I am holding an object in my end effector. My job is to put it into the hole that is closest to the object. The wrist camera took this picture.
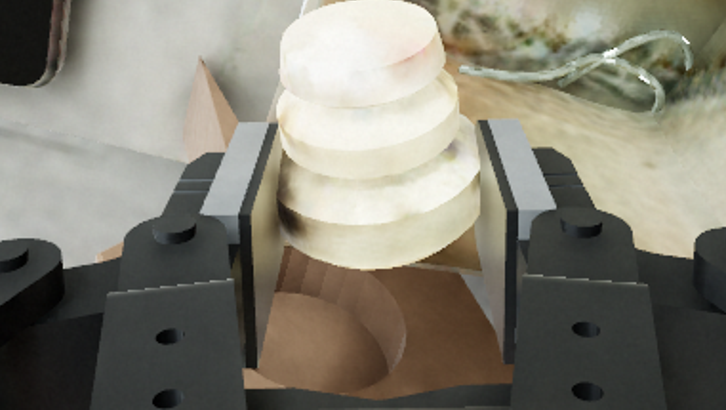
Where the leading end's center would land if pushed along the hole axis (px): (320, 400)
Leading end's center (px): (381, 213)
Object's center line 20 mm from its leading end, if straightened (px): (413, 116)

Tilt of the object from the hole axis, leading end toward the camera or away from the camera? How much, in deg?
3.8 degrees away

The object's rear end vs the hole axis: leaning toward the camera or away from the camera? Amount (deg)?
3.8 degrees toward

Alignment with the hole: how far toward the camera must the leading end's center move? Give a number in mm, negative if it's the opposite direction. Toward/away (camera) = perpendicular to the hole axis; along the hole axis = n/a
-20.7

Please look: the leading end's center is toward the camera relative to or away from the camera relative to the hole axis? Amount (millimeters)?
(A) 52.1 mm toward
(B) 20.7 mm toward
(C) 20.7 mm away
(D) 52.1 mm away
B
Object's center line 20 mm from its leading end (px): (368, 113)
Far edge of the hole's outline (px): (333, 254)
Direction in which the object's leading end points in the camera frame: [0.10, 0.90, 0.42]
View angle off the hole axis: 47.3 degrees
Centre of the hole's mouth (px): (312, 314)
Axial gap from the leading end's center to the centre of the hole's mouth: 44.8 mm
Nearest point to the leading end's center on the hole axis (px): (366, 139)
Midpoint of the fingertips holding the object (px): (379, 191)
